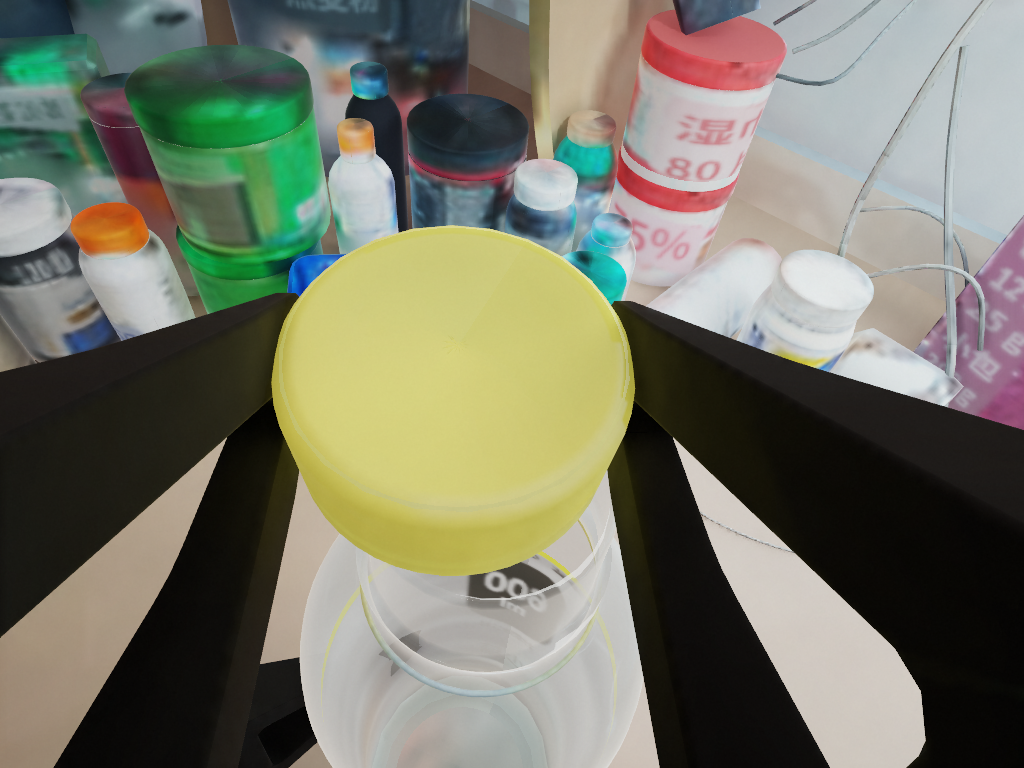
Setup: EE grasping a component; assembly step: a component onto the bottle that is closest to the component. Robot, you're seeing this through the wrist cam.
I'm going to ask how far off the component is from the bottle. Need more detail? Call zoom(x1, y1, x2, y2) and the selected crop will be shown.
zoom(150, 220, 690, 760)
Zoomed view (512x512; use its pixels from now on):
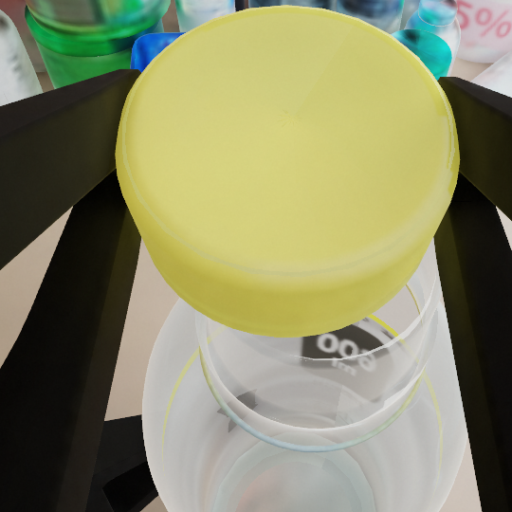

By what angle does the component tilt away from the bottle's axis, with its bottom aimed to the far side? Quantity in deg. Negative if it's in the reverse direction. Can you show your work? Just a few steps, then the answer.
If it were straight, the component would be seen about 37° from end-on
It's seen about 29° from end-on
Its top leans 37 - 29 = 8° to the near side, so its bottom points to the far side
Answer: +8

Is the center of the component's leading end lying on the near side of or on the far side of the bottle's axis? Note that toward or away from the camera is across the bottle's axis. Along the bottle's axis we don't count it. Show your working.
Bottom at (290, 194), bottle at (324, 247)
Gap along the axis ≈ 7.4 mm
Pushed straight on, it lands at (290, 223)
Its miss has a component of 22.5 px to the far side
Scale that way ≈ 5.57 px/mm
Offset = 22.5 / 5.57 = 4.0 mm
Answer: Far side
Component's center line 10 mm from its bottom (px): (291, 156)
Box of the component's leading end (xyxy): [141, 83, 432, 339]
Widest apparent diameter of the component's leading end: 292 px
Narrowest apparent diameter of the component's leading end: 255 px
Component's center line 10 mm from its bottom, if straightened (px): (291, 148)
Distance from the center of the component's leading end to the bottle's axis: 6.7 mm
